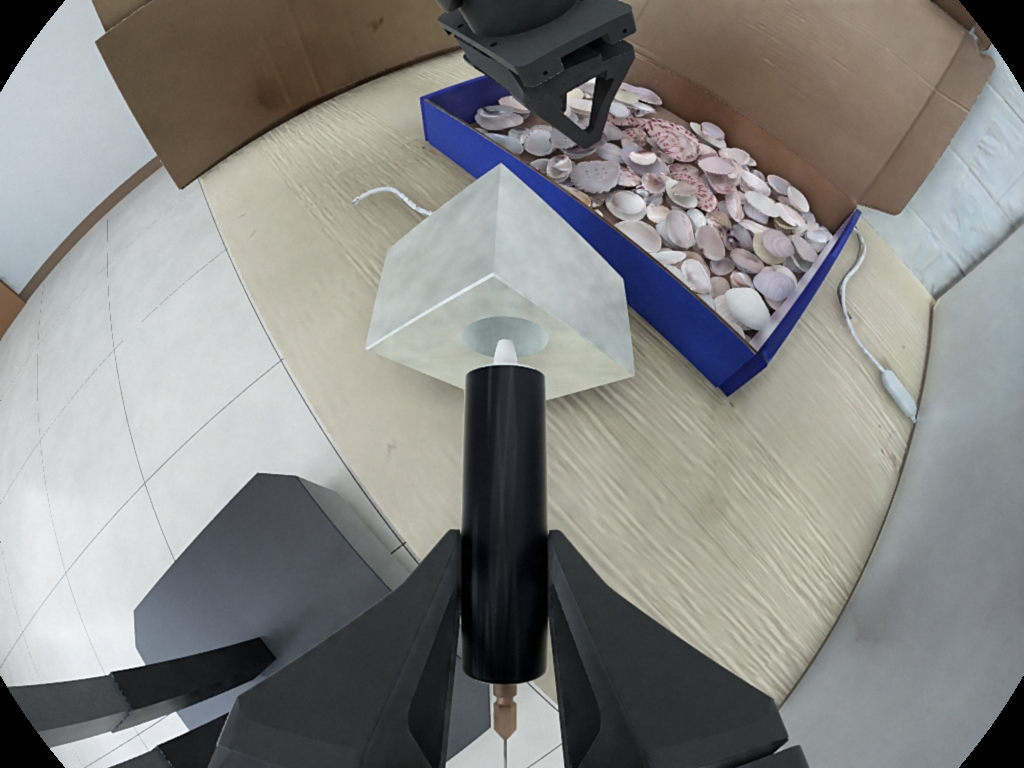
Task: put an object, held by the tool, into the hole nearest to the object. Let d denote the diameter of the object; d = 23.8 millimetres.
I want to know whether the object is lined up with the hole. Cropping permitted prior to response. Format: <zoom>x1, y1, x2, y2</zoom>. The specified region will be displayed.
<zoom>270, 200, 740, 670</zoom>
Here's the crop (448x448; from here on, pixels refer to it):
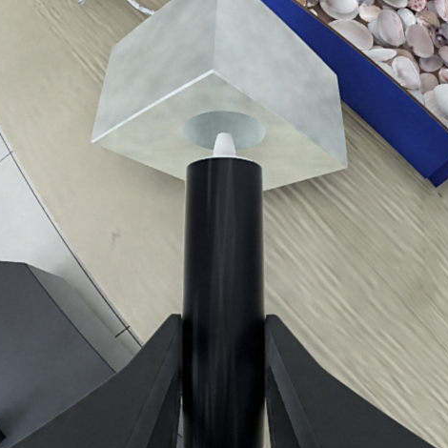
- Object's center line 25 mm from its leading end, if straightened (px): [221, 210]
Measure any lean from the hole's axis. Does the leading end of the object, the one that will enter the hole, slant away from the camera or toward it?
toward
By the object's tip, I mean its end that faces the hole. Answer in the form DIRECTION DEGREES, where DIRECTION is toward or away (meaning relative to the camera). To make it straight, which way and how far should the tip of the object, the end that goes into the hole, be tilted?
away 4.1
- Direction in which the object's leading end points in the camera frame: [0.00, -0.95, 0.32]
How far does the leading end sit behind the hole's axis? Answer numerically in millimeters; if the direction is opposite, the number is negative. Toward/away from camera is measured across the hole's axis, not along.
0
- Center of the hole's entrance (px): [224, 132]
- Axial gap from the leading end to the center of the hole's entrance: 1 mm
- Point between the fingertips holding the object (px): [223, 330]
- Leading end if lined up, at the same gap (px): [224, 135]
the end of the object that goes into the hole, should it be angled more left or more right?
right
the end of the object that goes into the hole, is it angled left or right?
left
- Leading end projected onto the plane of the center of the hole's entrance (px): [224, 132]
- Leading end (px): [224, 135]
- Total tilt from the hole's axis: 4.4 degrees
